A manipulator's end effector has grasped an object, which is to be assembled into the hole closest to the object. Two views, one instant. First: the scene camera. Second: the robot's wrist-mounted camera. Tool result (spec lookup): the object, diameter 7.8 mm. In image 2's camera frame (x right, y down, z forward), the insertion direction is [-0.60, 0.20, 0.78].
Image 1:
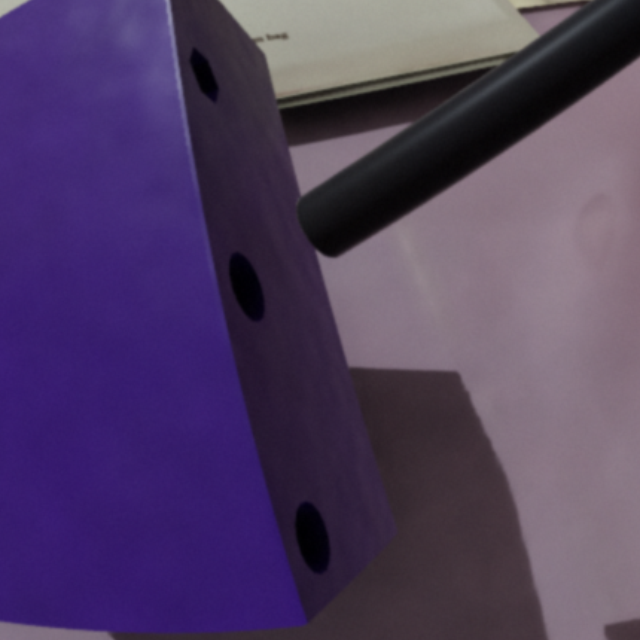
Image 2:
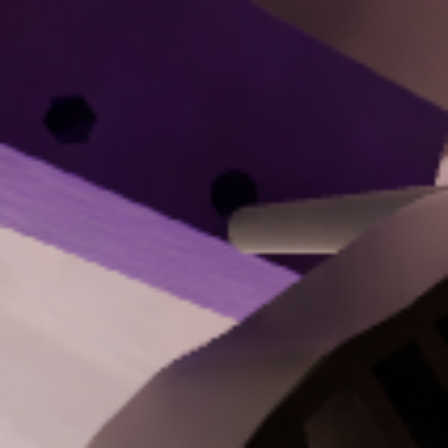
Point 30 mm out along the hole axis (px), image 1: (471, 207)
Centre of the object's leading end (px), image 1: (313, 230)
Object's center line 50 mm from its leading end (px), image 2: (361, 223)
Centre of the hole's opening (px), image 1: (247, 286)
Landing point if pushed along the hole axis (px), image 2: (213, 236)
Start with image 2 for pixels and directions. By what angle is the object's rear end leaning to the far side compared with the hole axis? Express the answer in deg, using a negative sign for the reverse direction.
-12
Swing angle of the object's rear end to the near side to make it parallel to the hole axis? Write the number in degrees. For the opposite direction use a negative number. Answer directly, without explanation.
-12
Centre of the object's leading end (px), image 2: (248, 229)
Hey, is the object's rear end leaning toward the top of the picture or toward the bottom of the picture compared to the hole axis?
Down
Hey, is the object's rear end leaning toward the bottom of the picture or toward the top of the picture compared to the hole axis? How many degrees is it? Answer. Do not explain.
Down, 2°
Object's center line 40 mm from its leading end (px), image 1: (618, 26)
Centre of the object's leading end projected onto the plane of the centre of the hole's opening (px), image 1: (213, 264)
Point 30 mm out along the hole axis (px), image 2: (324, 173)
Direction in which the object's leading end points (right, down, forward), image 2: [-0.42, 0.14, 0.90]
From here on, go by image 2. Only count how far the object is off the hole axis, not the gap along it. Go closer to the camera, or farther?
Farther.
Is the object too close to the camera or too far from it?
Too close
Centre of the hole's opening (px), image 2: (234, 195)
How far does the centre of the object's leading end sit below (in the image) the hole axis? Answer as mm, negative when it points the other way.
6.4
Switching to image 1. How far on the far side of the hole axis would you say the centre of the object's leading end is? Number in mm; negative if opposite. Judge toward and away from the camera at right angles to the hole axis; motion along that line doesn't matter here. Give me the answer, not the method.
-7.7
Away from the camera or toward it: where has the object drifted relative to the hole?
Toward it
